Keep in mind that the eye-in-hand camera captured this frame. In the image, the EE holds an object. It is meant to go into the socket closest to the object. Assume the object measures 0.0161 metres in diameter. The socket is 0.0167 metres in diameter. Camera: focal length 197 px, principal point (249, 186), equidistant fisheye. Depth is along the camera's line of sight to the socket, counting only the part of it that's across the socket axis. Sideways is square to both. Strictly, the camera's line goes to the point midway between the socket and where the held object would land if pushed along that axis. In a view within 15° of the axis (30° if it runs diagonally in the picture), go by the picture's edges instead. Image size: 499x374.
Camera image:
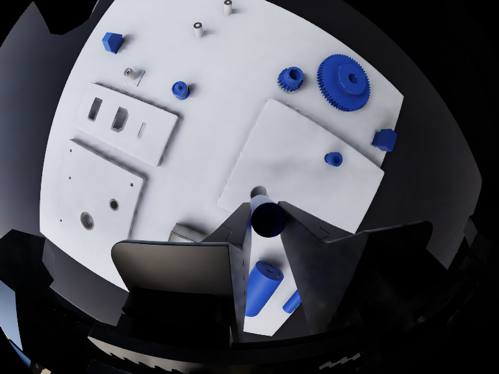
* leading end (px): (260, 206)
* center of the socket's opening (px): (260, 195)
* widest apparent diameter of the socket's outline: 19 px
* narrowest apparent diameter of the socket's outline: 18 px
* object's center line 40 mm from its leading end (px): (266, 216)
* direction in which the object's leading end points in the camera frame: [-0.02, -0.03, 1.00]
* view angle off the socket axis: 17°

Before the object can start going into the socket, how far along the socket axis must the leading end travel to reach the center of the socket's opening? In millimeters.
Hard to tell at this size: probably 33 to 52 mm. A closer look would help.
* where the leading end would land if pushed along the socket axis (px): (253, 193)

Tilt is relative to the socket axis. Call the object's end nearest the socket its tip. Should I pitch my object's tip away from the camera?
No.

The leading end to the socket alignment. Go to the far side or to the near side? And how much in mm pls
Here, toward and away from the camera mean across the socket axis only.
far side, 4 mm

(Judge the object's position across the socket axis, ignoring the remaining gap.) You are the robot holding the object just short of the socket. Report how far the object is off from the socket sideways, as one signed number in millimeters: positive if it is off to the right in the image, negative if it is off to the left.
-4 mm

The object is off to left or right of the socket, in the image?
Left
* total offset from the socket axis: 6 mm
